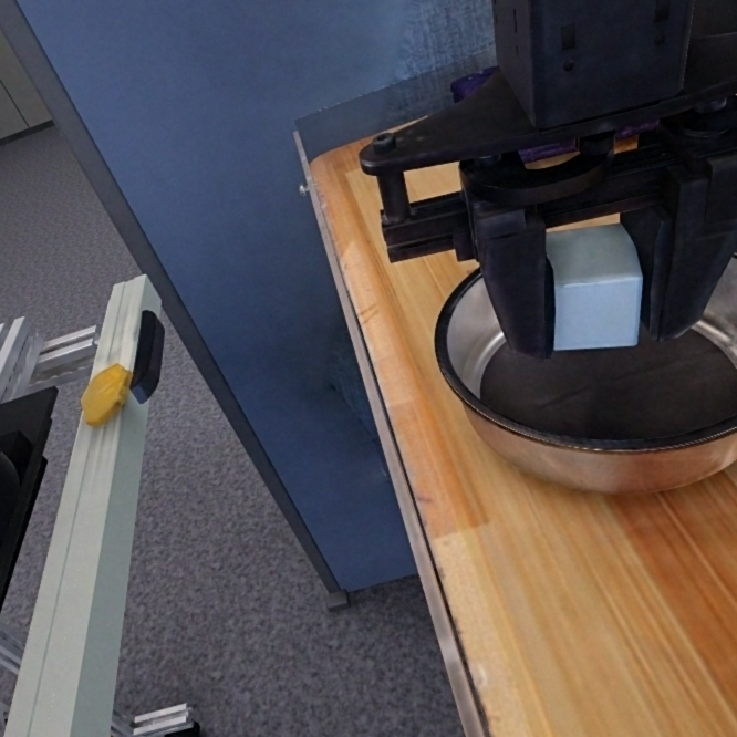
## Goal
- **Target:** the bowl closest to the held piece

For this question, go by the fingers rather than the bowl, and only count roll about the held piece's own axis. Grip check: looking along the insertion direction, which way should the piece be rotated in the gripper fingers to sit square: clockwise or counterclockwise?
Counterclockwise
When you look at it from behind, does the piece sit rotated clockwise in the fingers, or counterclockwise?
clockwise
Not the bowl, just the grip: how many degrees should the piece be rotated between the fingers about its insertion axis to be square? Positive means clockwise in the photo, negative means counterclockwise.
-11°
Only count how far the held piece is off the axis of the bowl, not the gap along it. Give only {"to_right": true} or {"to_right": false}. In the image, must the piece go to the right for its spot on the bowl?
{"to_right": true}
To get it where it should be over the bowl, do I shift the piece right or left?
right
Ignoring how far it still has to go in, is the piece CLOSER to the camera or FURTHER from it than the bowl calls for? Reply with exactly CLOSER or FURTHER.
CLOSER
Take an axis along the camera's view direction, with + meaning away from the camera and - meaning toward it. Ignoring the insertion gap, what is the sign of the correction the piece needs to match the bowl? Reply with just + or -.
+
